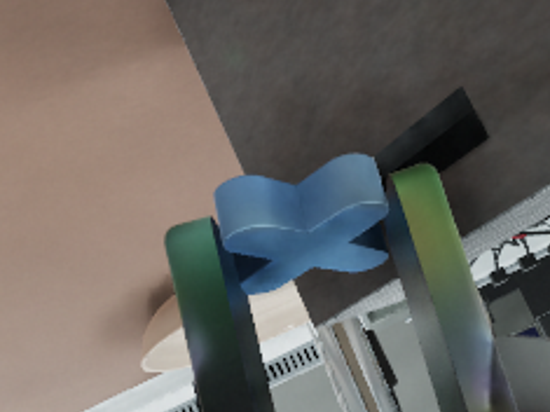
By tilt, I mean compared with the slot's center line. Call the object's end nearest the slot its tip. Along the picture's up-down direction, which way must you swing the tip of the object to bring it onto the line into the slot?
Upward
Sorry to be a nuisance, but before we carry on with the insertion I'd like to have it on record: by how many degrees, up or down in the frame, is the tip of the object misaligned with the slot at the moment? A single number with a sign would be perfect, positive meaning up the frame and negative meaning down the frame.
-14°
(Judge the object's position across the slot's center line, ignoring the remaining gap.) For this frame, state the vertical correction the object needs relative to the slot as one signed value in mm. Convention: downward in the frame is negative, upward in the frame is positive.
+13 mm
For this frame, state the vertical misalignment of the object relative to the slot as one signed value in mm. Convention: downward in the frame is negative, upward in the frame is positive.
-13 mm
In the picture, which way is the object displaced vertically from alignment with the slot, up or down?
Down
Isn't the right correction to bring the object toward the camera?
Yes
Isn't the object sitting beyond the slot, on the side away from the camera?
Yes
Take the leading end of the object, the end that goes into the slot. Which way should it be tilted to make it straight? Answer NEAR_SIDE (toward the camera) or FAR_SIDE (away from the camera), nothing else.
FAR_SIDE
